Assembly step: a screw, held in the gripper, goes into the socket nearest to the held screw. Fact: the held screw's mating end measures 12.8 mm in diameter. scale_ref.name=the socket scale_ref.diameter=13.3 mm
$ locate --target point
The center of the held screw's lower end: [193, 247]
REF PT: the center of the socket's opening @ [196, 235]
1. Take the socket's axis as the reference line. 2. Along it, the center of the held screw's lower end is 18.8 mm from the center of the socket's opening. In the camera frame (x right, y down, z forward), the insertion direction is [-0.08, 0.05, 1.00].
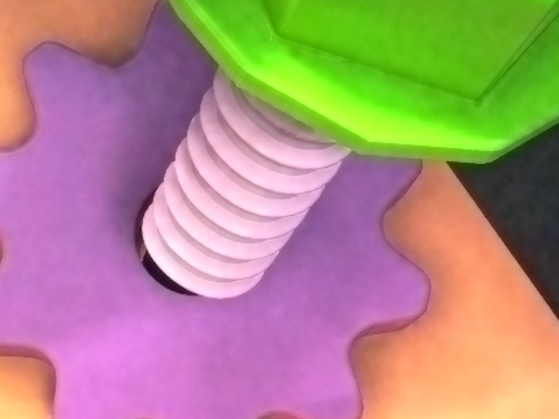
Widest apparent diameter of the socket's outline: 122 px
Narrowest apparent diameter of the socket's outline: 118 px
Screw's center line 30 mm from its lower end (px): [296, 71]
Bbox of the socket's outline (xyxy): [135, 175, 256, 295]
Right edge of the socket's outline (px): [257, 236]
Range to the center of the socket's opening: 16.2 cm
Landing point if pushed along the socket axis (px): [186, 282]
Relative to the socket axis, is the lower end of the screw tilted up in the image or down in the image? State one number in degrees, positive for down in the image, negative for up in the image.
16
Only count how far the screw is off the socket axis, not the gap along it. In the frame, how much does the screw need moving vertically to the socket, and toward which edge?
5.3 mm, toward the top edge
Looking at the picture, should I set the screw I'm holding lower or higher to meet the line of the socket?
higher
